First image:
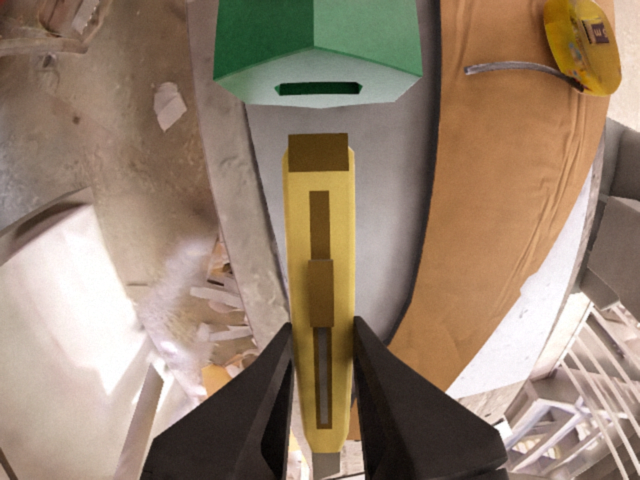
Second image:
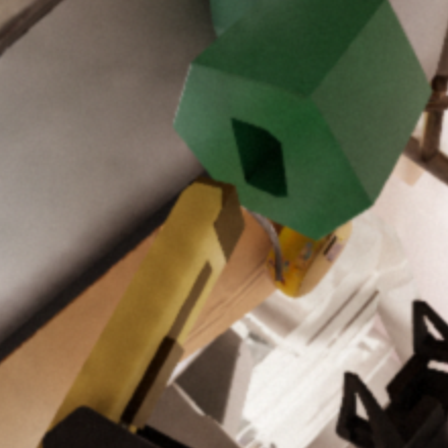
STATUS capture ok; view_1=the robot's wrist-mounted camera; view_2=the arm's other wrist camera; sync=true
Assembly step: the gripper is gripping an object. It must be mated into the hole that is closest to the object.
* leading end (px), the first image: [318, 138]
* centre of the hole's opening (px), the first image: [318, 88]
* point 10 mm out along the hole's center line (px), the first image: [318, 112]
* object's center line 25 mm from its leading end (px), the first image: [319, 201]
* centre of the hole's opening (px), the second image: [261, 161]
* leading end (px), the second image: [222, 201]
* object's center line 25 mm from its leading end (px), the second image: [186, 268]
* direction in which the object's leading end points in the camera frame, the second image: [0.44, -0.77, 0.46]
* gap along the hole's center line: 19.9 mm
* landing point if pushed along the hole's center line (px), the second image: [257, 159]
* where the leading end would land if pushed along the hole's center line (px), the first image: [317, 89]
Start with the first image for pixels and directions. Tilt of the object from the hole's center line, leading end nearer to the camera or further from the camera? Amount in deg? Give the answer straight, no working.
further, 11 degrees
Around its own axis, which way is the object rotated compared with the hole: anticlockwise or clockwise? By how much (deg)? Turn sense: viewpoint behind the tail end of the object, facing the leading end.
clockwise, 1 degree
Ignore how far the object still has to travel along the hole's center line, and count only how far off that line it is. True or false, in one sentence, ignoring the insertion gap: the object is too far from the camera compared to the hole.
True, it is too far from the camera.
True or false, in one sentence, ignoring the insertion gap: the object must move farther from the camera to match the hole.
False, it must not move farther from the camera.
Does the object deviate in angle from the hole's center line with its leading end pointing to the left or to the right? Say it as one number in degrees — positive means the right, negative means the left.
-1
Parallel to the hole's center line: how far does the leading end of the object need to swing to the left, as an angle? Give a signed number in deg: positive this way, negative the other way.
-1
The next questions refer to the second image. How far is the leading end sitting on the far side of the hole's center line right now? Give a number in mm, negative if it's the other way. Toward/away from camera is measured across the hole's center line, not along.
0.5
